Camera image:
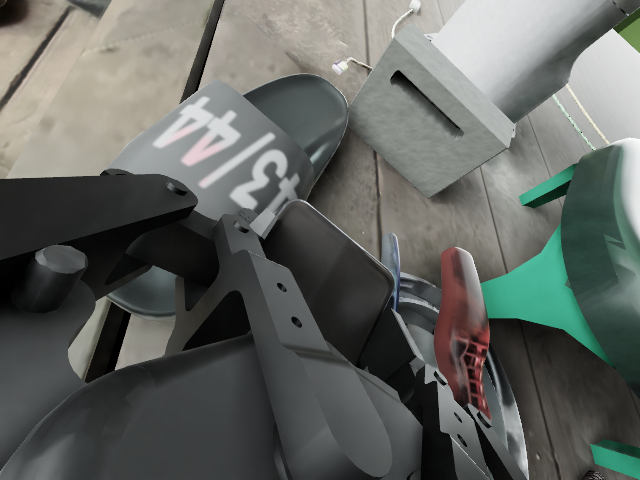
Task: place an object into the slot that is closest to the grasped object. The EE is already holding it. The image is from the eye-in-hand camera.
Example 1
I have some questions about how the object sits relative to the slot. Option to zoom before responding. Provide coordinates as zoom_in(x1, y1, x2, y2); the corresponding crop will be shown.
zoom_in(220, 0, 540, 320)
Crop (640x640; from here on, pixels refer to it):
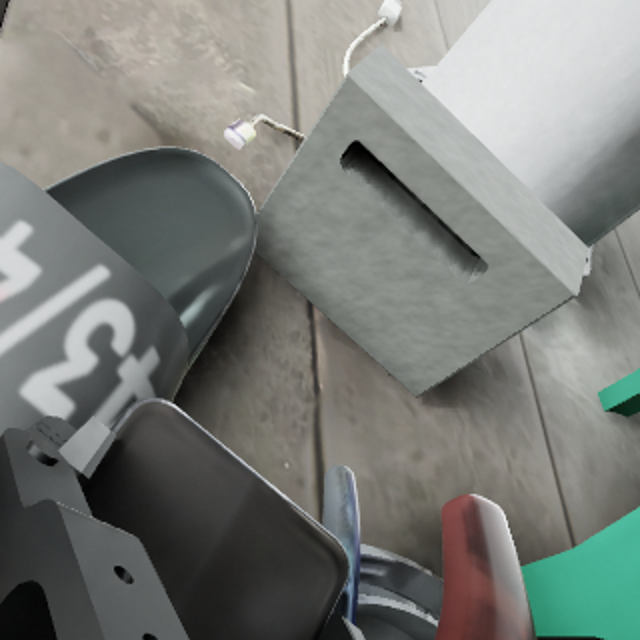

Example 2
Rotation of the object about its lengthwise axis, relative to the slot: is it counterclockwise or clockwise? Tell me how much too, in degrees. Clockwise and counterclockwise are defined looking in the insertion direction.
4° clockwise

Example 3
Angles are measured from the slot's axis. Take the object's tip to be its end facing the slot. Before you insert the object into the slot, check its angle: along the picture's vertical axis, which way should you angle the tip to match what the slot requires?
Down

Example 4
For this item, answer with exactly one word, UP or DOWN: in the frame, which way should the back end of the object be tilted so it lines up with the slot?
UP

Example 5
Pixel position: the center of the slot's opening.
(413, 215)

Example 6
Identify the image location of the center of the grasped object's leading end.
(254, 475)

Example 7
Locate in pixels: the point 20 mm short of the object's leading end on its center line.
(215, 538)

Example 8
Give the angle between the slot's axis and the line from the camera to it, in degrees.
26

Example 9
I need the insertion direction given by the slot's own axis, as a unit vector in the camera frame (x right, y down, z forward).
[0.49, -0.69, 0.52]

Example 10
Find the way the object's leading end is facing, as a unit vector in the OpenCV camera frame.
[0.52, -0.77, 0.37]

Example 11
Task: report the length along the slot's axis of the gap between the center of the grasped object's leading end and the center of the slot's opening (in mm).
152

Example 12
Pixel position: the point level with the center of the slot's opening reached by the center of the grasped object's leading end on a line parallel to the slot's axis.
(420, 216)

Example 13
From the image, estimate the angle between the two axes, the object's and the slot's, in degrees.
10
